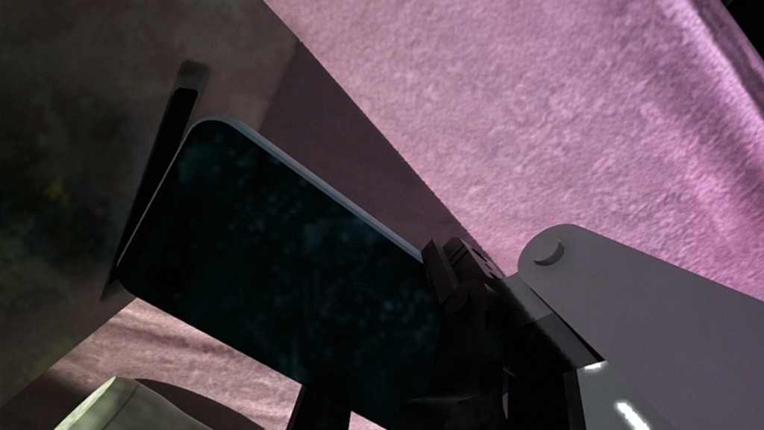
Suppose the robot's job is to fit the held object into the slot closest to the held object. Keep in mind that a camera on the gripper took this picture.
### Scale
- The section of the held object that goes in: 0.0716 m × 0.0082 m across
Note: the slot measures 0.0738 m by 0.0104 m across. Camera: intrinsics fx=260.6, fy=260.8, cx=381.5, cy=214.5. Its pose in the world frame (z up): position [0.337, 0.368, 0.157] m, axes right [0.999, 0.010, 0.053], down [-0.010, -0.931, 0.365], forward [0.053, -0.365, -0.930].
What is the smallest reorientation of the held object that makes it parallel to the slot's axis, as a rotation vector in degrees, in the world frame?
[2, 3, 5]

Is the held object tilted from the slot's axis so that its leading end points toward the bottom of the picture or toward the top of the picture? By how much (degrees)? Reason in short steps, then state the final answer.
Leading end at [158, 197]
50 mm back along its center line: [292, 280]
If it were straight, that would be at [301, 267]
The difference has a component of 15.7 px toward the bottom of the picture
At about 2.94 px/mm, that's 15.7 / 2.94 = 5.3 mm
Its back end leans asin(5.3 / 50) = 6° that way, so its leading end points toward the top of the picture
Answer: Up, 6 degrees

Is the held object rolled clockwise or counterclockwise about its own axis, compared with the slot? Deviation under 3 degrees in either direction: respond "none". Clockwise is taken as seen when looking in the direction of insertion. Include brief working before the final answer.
Across its leading end, its midline runs from [121, 266] to [201, 116]
Matched to the slot, that would run from [123, 265] to [199, 116]
So it's rolled about 2° clockwise
Answer: none

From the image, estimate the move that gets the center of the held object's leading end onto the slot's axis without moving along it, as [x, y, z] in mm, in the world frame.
[-0.7, -1.1, -1.6]

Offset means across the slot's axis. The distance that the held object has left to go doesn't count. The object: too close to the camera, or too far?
Too close

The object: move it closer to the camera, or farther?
Farther
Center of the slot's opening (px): [150, 194]
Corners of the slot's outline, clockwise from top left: [175, 87], [199, 90], [132, 269], [106, 286]
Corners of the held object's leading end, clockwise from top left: [192, 115], [210, 117], [131, 261], [109, 272]
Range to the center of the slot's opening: 11.3 cm
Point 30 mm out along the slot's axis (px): [240, 238]
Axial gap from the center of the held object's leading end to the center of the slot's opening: 3.2 mm
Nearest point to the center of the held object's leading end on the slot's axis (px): [160, 199]
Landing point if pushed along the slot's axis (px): [147, 192]
